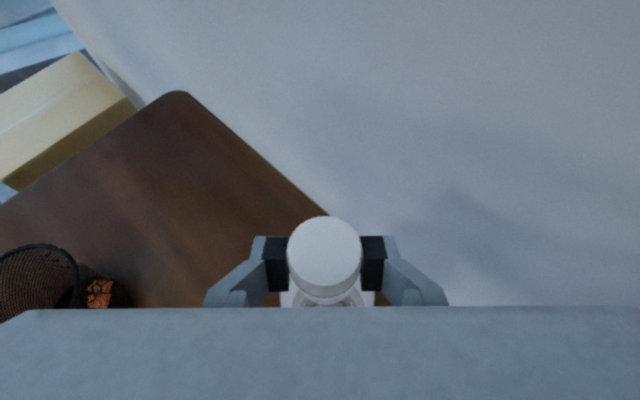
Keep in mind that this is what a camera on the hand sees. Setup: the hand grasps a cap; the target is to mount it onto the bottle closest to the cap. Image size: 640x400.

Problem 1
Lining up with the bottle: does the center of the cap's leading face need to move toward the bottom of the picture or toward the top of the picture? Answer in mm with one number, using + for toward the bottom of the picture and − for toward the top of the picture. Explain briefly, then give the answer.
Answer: Bottom at [324, 263], bottle at [325, 271]
Gap along the axis ≈ 29.9 mm
Pushed straight on, it lands at [325, 279]
Its miss has a component of 8.3 px toward the bottom of the picture
Scale that way ≈ 1.91 px/mm
Offset = 8.3 / 1.91 = 4.3 mm
Answer: -4.3
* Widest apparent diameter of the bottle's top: 63 px
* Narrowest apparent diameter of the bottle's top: 61 px
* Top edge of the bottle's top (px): [325, 241]
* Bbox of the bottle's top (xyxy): [294, 241, 357, 303]
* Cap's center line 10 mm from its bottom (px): [324, 255]
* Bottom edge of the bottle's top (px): [325, 303]
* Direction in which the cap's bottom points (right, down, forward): [0.01, 0.46, 0.89]
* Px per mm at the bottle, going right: 1.9
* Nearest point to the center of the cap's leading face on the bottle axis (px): [324, 253]
